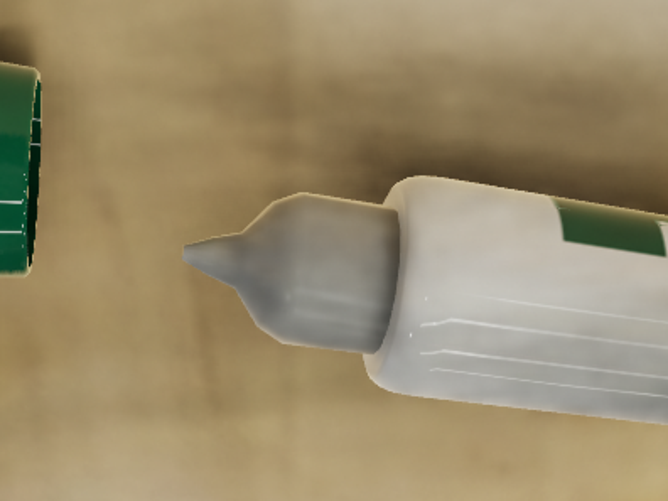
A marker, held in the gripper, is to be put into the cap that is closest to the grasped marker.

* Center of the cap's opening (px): [34, 173]
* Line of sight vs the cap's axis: 87°
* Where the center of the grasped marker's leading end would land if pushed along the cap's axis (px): [32, 241]
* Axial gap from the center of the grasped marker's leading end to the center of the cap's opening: 10.4 mm
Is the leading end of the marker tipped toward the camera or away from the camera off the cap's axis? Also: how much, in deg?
4° toward
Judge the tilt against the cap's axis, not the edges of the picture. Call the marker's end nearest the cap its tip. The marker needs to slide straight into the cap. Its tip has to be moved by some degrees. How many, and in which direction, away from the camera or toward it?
4 degrees, away from the camera.
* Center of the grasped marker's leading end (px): [182, 252]
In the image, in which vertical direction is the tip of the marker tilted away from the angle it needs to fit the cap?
Up
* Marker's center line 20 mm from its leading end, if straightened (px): [450, 271]
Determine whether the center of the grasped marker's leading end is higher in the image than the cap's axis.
No
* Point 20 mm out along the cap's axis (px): [320, 196]
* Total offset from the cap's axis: 5.2 mm
